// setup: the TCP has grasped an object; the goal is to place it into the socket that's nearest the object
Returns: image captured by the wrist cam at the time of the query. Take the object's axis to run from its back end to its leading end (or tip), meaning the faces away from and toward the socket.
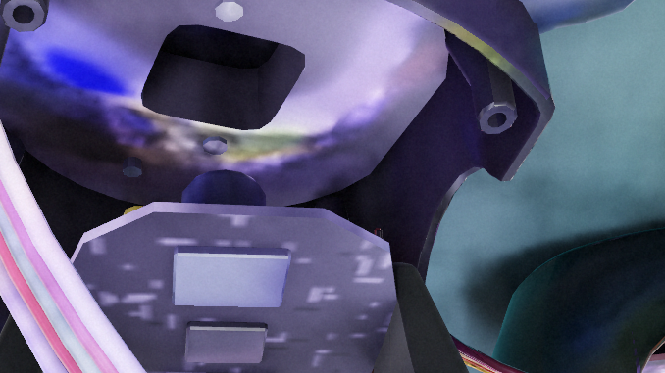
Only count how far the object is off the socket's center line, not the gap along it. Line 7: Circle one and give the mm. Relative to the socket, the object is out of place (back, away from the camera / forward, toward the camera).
Back, away from the camera, 5 mm

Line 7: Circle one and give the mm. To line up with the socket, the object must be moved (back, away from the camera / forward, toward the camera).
Forward, toward the camera, 5 mm
